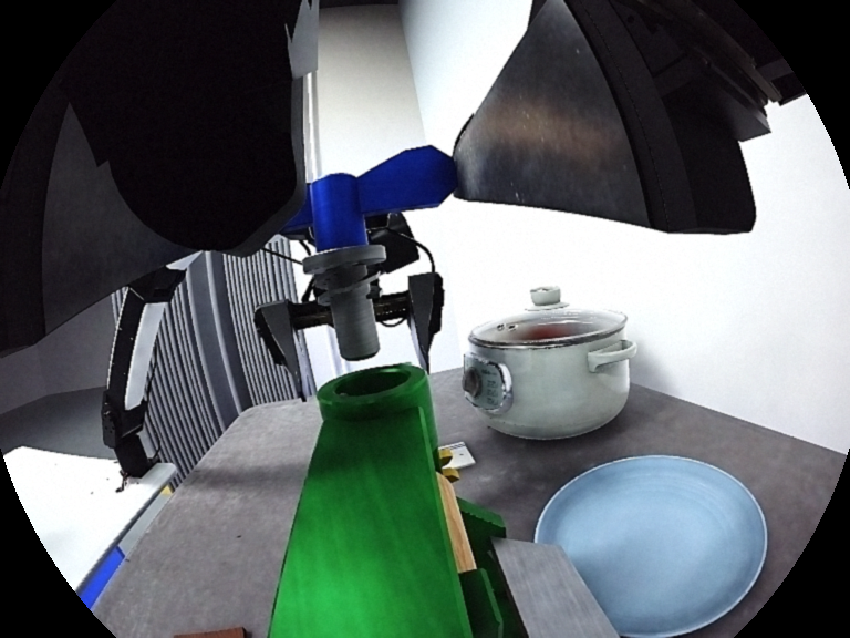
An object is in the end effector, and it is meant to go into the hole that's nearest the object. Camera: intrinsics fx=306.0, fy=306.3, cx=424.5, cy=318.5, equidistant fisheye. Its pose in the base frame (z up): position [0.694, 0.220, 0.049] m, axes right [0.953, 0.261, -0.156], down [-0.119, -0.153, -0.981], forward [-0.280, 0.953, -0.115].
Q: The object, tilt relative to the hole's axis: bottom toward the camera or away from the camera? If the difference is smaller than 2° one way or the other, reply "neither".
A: neither
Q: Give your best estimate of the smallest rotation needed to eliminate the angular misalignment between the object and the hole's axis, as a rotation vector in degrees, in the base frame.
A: [-1, 0, 0]
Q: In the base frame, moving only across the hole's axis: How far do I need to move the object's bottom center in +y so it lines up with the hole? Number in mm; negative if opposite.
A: -9
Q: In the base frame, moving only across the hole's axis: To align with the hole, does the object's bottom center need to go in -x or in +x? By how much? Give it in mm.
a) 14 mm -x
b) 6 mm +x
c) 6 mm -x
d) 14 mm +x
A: b
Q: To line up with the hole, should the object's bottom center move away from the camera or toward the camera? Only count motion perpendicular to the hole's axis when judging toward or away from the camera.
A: Toward
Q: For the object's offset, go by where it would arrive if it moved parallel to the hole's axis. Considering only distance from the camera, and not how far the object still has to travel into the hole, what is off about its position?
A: It is too far from the camera
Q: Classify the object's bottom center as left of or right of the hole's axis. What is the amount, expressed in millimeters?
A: Left, 1 mm
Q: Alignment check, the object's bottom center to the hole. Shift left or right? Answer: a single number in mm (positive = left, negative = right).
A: -1
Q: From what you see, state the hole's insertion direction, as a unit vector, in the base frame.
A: [0.00, 0.00, -1.00]
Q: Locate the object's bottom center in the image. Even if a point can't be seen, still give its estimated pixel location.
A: (361, 356)
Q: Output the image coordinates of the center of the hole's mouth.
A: (370, 381)
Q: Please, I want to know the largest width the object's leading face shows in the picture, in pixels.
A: 41 px
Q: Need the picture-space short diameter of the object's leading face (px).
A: 9 px
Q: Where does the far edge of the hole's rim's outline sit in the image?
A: (368, 371)
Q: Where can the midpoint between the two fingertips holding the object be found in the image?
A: (338, 202)
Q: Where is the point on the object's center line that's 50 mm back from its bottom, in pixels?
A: (334, 188)
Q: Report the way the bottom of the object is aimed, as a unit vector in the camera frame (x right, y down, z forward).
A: [0.15, 0.98, 0.13]
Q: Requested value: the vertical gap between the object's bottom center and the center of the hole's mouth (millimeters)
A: 5 mm
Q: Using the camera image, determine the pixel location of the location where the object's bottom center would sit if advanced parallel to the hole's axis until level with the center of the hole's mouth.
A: (364, 372)
